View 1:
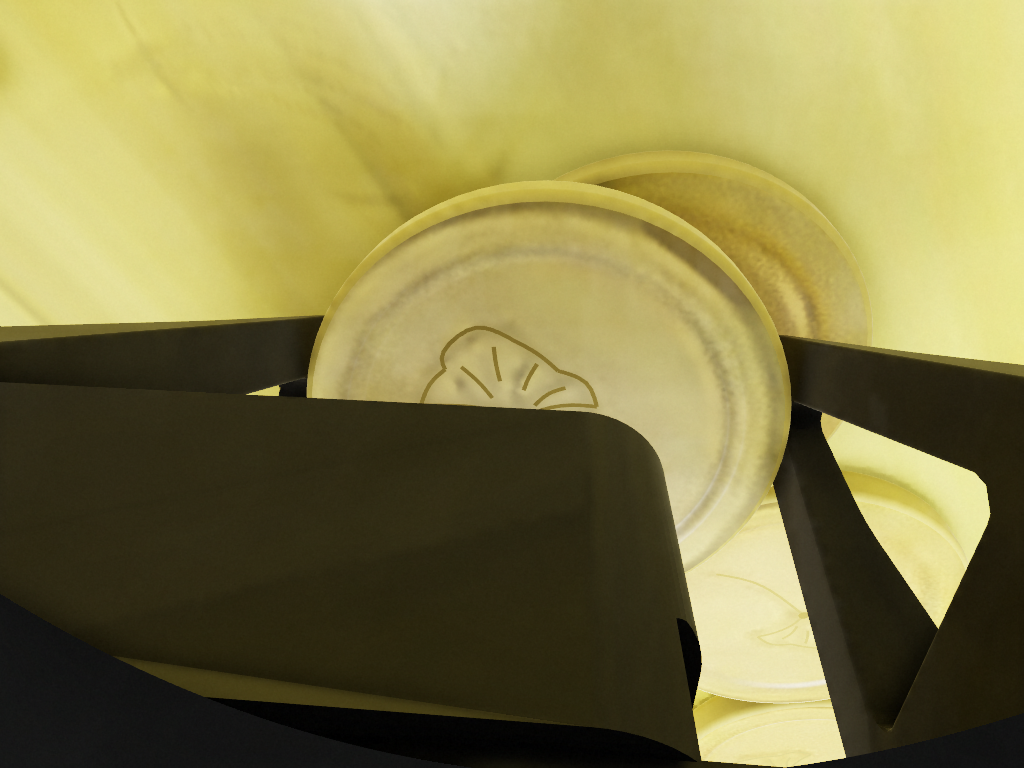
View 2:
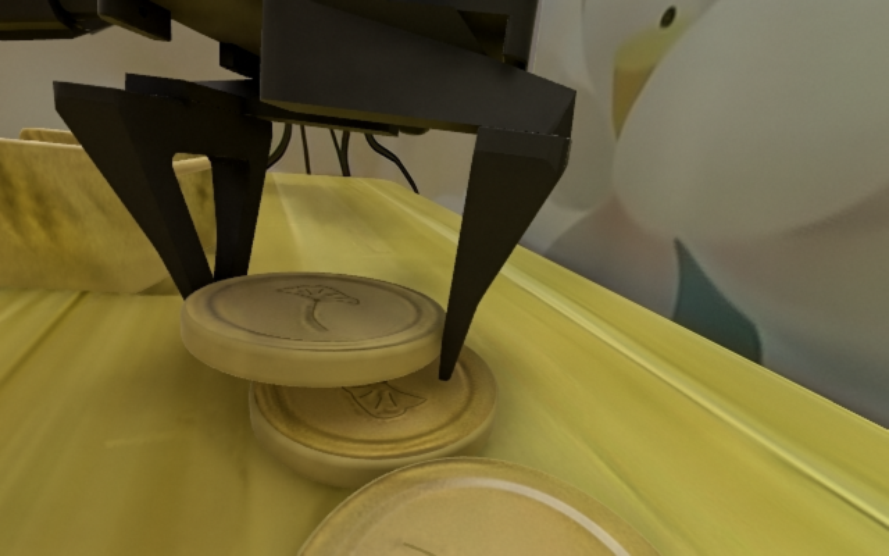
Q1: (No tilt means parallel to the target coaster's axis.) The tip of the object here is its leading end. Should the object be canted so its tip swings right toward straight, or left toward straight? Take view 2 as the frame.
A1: Right
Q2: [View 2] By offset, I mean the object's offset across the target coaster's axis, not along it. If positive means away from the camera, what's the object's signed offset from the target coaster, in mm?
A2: +6.6 mm
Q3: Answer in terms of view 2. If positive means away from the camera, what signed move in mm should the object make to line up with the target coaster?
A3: -6.6 mm
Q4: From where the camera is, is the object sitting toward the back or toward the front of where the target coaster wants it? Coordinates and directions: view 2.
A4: back
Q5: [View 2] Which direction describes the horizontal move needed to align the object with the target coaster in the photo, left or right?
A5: Right
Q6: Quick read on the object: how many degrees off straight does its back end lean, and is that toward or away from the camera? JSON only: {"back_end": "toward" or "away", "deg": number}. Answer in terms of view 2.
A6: {"back_end": "away", "deg": 5.8}
